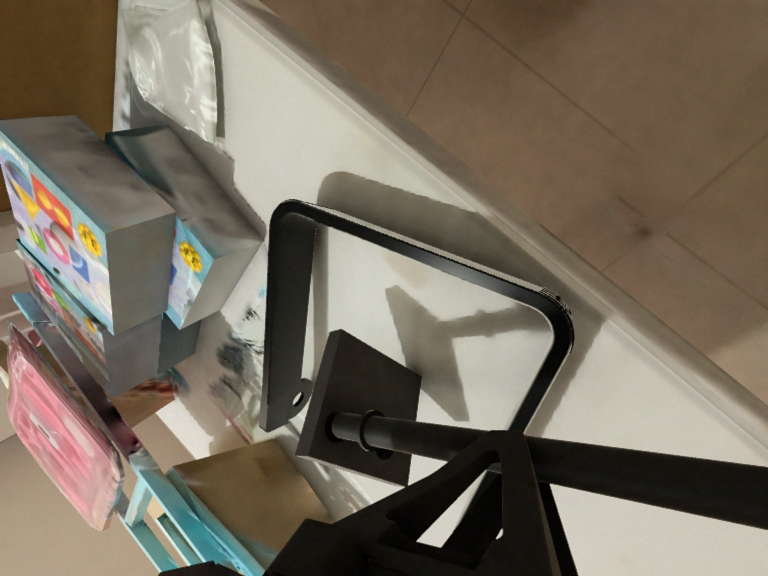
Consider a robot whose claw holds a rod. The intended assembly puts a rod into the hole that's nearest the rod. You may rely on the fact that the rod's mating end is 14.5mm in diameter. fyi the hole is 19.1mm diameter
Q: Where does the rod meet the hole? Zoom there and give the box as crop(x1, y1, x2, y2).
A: crop(300, 370, 410, 480)
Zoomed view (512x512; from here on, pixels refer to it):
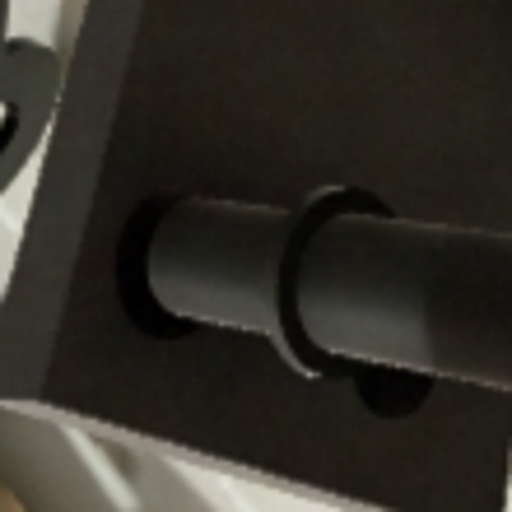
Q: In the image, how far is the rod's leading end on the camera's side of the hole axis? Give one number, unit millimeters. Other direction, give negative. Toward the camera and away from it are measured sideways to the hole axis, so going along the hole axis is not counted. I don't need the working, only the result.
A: +1.4
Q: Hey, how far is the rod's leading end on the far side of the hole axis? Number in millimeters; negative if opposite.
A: -1.4
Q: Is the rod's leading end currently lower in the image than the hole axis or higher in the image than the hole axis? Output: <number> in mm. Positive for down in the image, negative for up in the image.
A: -0.8
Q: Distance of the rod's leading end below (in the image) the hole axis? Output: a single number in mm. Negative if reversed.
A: -0.8
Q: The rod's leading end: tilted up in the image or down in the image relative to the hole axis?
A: Up
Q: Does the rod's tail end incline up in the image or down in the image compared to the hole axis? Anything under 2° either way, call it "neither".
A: Down
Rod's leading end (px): (192, 256)
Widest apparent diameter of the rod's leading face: 119 px
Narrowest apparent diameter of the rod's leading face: 86 px
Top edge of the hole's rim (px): (173, 187)
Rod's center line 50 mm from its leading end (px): (470, 303)
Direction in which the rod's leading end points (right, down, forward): [-0.70, 0.15, 0.70]
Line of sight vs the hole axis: 40°
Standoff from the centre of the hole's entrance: 5.8 mm
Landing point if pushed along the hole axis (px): (163, 256)
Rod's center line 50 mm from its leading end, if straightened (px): (481, 248)
